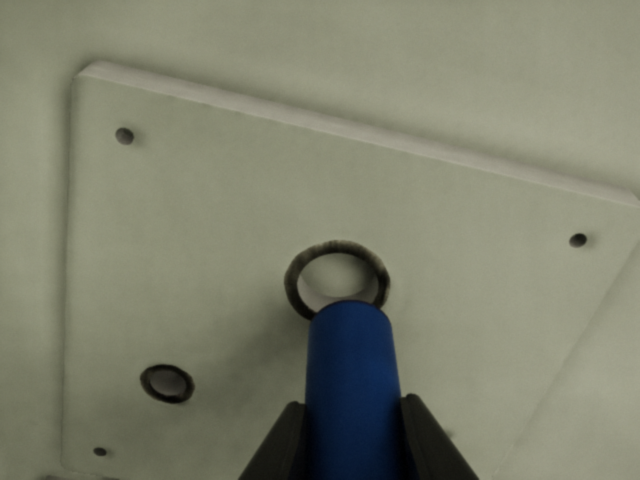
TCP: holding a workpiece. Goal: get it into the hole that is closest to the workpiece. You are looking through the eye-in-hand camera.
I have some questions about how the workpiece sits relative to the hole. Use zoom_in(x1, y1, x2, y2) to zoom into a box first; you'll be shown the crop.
zoom_in(200, 110, 570, 480)
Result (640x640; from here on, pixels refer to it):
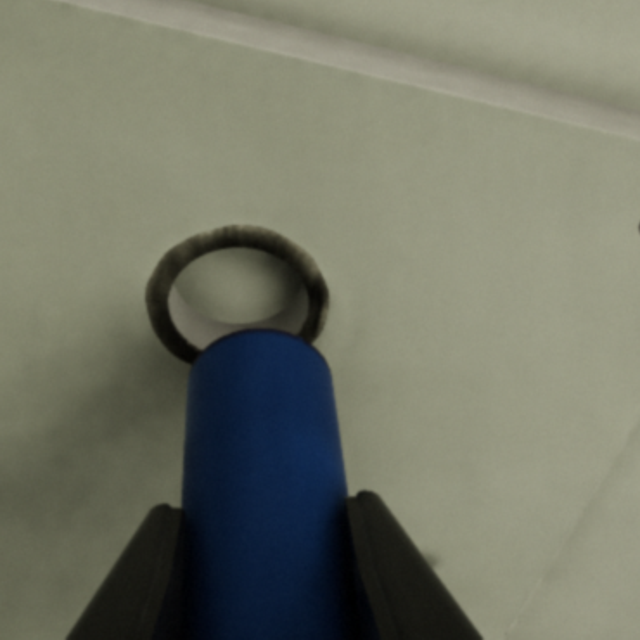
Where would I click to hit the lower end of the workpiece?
(259, 384)
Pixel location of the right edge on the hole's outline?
(309, 305)
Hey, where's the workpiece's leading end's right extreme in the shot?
(332, 382)
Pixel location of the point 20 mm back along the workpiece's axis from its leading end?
(265, 523)
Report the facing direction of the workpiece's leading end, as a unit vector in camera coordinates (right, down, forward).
[0.01, -0.51, 0.86]
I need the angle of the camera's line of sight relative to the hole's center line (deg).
36
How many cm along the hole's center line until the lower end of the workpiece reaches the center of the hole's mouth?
1.64 cm
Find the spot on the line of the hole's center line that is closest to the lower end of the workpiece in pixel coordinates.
(238, 396)
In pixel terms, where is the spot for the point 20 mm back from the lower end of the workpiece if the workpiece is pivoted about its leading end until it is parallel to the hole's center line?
(263, 526)
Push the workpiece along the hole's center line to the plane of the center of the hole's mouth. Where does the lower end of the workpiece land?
(256, 295)
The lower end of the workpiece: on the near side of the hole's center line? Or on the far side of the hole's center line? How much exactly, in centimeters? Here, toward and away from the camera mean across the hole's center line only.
0.17 cm to the near side
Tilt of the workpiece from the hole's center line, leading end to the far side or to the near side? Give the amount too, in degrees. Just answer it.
1 degree to the far side
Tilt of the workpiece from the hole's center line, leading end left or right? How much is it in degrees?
1 degree left
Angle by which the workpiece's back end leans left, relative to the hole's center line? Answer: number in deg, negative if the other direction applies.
-1
